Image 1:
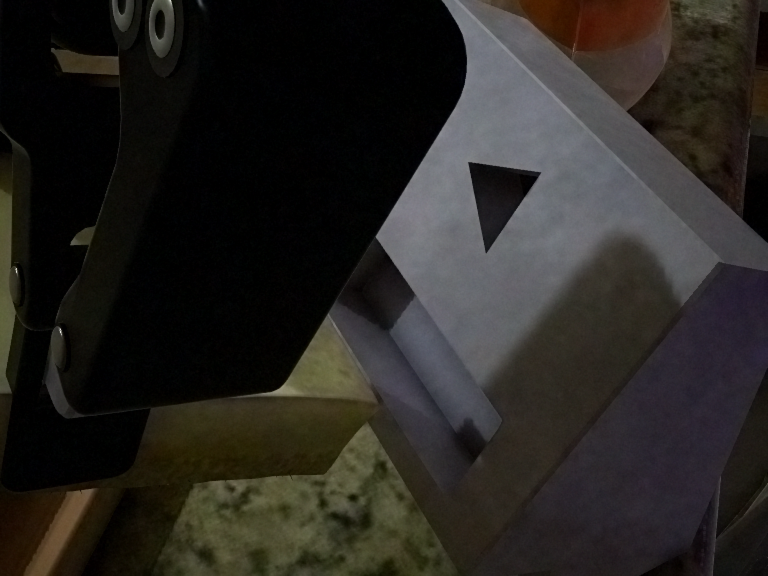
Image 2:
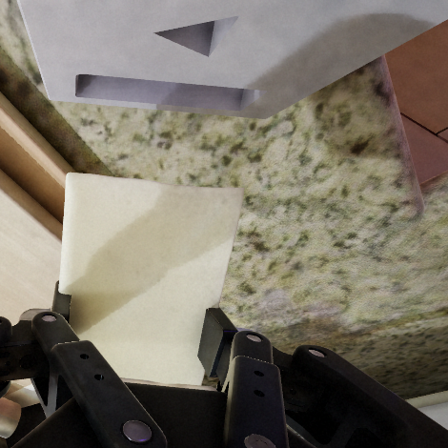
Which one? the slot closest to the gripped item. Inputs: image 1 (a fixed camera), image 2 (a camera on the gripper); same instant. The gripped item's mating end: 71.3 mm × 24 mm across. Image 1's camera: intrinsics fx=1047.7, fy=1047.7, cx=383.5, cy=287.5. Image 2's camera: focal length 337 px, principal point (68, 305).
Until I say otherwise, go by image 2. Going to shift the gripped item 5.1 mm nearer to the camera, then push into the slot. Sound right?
Not yet. That move goes the wrong way. Shift the gripped item 5.1 mm further from the camera. Then slide it straight in.
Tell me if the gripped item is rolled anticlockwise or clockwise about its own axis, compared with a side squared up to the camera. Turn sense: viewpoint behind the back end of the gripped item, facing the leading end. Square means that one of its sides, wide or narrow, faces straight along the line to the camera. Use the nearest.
clockwise
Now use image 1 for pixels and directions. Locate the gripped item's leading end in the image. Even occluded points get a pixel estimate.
(287, 317)
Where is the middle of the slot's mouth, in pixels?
(398, 345)
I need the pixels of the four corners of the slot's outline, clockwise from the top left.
(356, 210), (506, 419), (445, 500), (311, 286)
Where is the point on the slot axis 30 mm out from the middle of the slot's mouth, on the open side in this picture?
(296, 338)
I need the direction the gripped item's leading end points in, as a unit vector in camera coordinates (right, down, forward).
[0.76, 0.07, 0.65]
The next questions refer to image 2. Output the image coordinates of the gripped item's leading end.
(150, 181)
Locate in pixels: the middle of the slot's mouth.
(163, 93)
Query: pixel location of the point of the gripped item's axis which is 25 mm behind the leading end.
(142, 242)
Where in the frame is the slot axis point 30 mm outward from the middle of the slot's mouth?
(152, 172)
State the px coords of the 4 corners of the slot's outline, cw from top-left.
(73, 73), (270, 90), (240, 111), (76, 96)
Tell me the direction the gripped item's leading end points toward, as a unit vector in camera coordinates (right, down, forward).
[0.09, -0.96, -0.27]
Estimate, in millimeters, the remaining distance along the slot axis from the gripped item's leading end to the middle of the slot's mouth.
34.4 mm
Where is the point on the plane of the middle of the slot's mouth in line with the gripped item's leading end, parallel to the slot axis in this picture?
(164, 89)
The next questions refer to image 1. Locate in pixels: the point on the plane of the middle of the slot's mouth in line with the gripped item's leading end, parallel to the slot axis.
(406, 327)
